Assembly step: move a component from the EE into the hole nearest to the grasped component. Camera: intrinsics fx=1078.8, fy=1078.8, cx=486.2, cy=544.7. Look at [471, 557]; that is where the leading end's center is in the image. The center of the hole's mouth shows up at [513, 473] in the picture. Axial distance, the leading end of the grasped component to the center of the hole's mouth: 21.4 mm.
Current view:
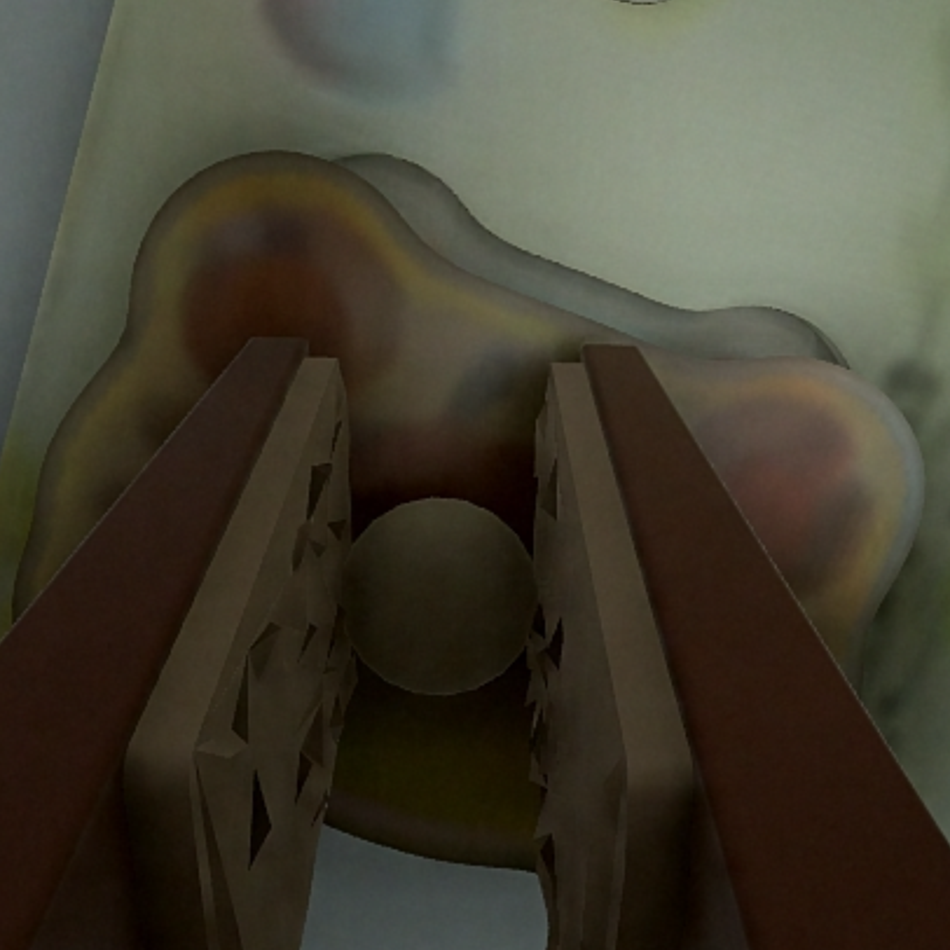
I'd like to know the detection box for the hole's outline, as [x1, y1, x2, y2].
[170, 158, 852, 746]
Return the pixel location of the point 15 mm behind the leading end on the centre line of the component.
[472, 592]
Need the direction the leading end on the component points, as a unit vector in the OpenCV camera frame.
[-0.02, -0.13, 0.99]
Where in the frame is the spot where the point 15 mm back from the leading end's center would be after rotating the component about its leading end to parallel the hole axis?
[474, 627]
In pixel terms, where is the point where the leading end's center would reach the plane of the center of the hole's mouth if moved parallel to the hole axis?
[469, 493]
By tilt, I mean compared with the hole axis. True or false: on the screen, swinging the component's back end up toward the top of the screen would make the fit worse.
True
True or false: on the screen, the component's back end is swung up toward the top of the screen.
True
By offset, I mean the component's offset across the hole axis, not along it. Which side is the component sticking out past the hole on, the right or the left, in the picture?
left
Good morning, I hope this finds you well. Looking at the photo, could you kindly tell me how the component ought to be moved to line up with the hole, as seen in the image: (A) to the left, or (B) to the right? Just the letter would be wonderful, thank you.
B
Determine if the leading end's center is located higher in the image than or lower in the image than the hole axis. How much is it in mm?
Lower, 1.9 mm
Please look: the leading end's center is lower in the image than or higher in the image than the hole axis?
Lower
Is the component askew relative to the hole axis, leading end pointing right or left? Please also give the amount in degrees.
0°
